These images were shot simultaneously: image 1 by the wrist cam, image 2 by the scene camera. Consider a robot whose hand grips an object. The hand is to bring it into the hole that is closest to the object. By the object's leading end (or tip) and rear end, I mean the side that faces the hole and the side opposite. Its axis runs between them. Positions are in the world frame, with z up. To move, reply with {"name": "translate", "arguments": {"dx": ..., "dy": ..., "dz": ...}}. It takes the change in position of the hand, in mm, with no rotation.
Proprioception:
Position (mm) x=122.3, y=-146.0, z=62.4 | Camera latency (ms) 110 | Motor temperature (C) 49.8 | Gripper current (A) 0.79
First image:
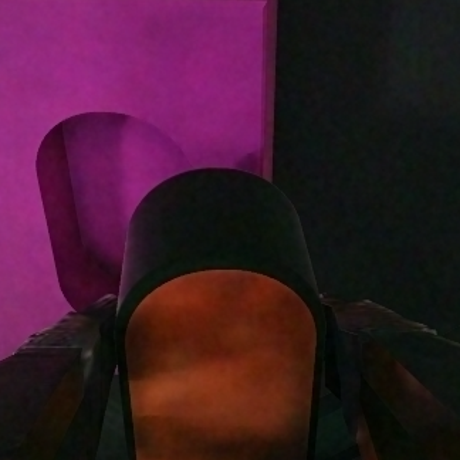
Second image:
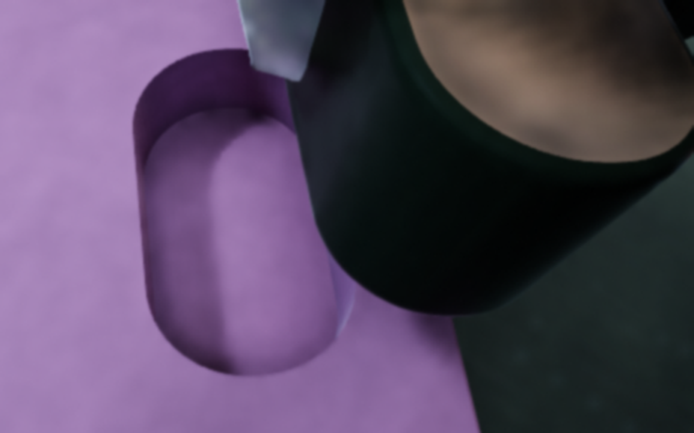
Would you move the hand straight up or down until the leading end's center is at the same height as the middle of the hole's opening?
{"name": "translate", "arguments": {"dx": 0.0, "dy": 0.0, "dz": -18.5}}

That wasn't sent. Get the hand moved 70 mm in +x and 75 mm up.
{"name": "translate", "arguments": {"dx": 70.0, "dy": 0.0, "dz": 75.0}}
